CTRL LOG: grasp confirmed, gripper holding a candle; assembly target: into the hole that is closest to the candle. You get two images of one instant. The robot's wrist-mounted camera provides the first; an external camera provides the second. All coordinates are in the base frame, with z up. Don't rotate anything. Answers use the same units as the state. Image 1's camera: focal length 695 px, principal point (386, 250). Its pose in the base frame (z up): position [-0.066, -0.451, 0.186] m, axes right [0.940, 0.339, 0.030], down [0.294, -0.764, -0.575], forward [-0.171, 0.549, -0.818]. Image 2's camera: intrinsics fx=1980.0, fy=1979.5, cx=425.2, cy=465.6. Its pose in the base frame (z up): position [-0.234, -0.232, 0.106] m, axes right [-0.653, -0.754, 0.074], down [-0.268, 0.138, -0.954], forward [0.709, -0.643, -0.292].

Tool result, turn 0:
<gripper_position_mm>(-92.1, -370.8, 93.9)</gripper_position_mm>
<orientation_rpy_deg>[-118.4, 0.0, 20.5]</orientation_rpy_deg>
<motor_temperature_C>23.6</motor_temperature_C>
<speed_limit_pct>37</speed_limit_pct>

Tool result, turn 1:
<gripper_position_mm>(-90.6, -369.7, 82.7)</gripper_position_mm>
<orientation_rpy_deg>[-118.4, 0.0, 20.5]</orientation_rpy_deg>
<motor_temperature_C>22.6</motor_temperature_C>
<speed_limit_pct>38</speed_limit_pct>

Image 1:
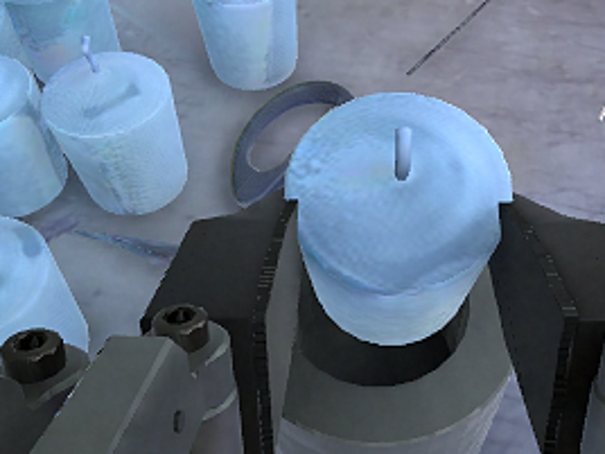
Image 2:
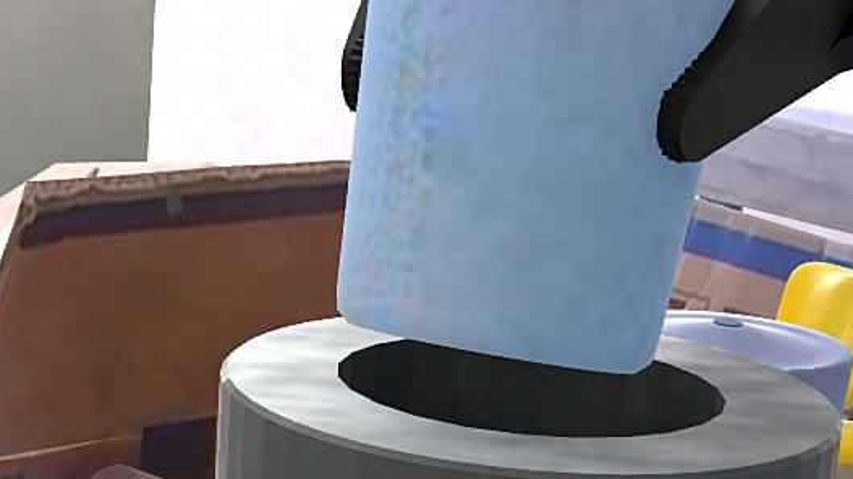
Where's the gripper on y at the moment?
-369.7

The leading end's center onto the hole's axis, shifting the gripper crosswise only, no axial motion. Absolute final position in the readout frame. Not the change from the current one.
(-91.7, -374.9, 82.7)

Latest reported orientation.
[-118.4, 0.0, 20.5]

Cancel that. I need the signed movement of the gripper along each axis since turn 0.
(1.5, 1.1, -11.2)
